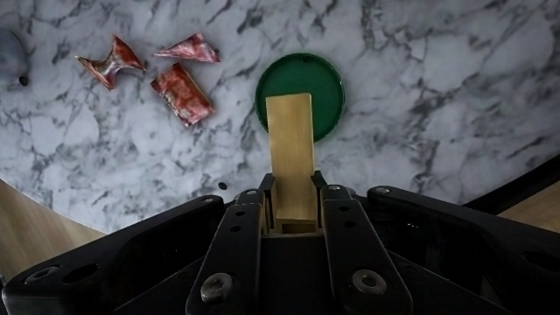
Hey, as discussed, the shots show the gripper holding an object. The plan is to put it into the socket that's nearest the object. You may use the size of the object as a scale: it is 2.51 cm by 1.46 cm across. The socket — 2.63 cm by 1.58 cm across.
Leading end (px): (297, 214)
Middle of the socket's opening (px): (297, 231)
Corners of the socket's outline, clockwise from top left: (281, 223), (315, 224), (315, 240), (278, 239)
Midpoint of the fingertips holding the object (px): (293, 186)
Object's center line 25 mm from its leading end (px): (294, 178)
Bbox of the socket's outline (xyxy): [278, 223, 315, 240]
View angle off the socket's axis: 44°
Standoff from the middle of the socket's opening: 23 mm
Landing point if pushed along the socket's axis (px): (299, 239)
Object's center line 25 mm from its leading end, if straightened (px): (294, 182)
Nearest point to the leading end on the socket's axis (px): (295, 206)
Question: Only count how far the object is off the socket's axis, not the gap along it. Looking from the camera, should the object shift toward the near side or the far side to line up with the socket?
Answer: Far side
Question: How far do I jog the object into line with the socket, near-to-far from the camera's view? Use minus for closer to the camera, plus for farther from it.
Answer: +8 mm
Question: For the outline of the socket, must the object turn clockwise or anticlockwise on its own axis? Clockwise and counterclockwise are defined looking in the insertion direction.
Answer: Anticlockwise
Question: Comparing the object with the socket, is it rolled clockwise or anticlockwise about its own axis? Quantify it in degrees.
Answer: 5° clockwise
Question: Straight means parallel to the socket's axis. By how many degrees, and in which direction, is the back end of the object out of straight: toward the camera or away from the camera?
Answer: 14°, away from the camera
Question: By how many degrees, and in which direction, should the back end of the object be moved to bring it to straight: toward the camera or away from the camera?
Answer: 14°, toward the camera
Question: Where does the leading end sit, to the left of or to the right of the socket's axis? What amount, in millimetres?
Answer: 1 mm right
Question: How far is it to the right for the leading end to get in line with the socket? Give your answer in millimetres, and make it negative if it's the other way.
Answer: -1
